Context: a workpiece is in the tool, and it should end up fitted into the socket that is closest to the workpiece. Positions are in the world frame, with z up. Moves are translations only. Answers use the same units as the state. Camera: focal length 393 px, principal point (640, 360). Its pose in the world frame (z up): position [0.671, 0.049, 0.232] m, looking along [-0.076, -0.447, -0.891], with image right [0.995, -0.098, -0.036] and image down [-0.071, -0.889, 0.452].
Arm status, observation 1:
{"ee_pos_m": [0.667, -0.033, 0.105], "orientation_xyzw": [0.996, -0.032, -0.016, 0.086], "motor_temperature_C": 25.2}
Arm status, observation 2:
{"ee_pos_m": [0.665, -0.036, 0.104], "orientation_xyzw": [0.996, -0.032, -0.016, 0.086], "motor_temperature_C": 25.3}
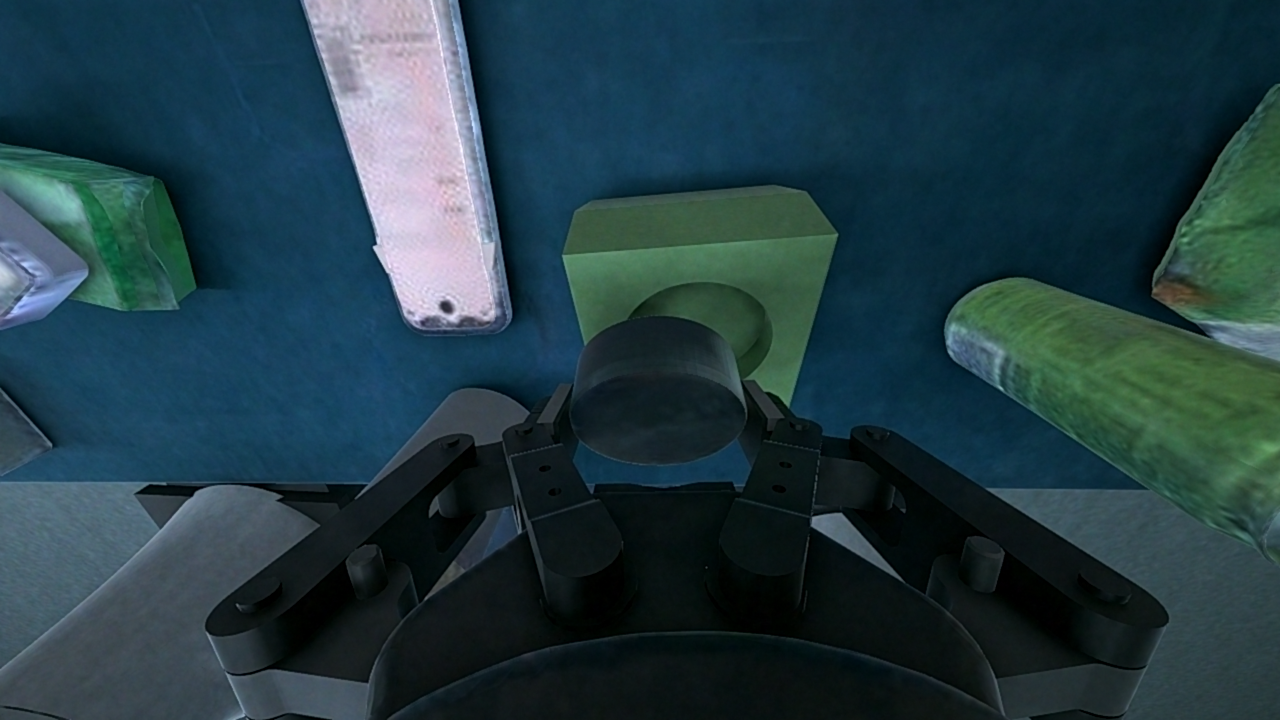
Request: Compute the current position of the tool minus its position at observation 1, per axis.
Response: [-0.002, -0.003, -0.001]
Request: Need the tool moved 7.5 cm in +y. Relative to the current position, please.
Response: [0.000, 0.075, 0.000]
